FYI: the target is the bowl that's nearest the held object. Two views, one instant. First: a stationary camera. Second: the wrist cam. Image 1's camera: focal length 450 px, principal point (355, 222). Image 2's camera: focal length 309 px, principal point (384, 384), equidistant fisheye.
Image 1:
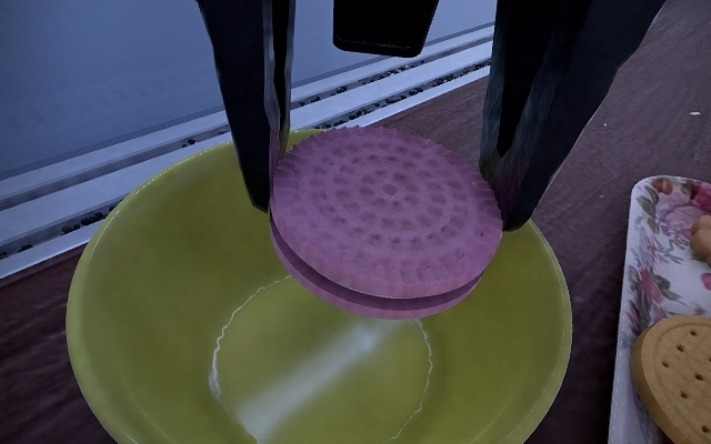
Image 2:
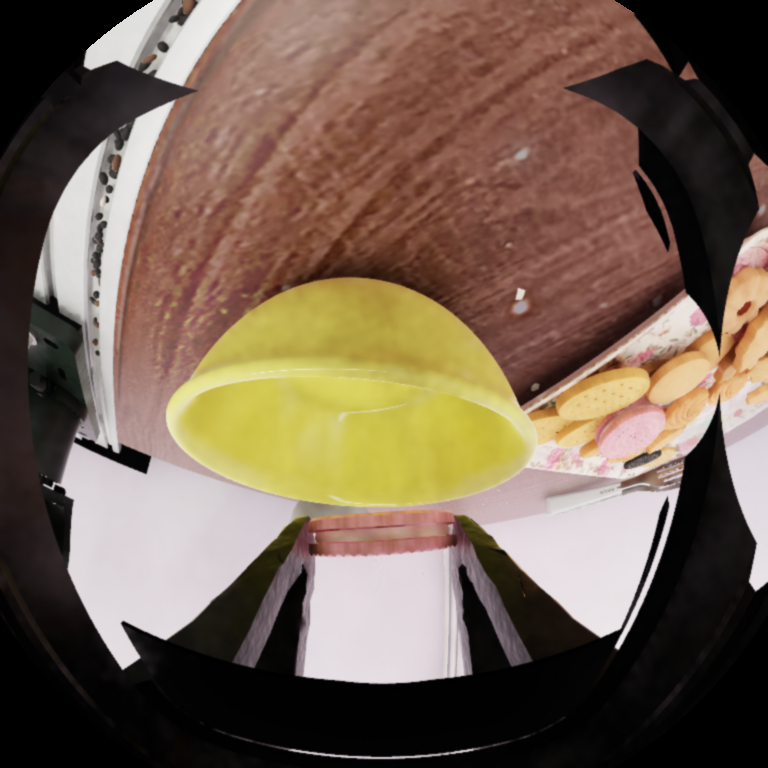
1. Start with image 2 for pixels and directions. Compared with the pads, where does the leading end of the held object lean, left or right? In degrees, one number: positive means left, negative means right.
3

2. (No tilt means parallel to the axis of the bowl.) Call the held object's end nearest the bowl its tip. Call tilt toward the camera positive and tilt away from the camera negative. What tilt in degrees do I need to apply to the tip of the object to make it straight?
-3°

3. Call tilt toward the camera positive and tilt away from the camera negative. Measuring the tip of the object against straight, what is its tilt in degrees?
+3°

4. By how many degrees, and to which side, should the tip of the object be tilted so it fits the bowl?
5° to the right

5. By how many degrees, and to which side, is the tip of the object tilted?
5° to the left

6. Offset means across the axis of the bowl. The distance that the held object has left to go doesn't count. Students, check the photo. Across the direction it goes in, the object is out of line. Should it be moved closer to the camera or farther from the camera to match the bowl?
Closer

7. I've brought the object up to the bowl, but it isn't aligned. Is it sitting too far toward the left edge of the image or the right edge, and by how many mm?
The right edge, 11.1 mm

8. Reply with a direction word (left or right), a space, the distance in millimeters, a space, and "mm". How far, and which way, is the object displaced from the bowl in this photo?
right 11.1 mm
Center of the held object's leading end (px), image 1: (379, 229)
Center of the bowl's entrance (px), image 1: (330, 246)
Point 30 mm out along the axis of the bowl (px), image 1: (335, 142)
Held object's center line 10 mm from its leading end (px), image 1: (388, 195)
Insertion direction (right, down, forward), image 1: [-0.07, 0.75, 0.66]
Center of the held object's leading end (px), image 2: (381, 519)
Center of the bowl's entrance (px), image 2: (348, 475)
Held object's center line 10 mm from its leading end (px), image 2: (383, 549)
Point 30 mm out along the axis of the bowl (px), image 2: (343, 568)
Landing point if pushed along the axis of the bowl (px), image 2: (381, 481)
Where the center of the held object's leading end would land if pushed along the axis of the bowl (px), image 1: (373, 269)

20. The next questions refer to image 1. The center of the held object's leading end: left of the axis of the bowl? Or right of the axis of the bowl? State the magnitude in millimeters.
10.9 mm right

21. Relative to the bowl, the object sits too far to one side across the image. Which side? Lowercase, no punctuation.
right
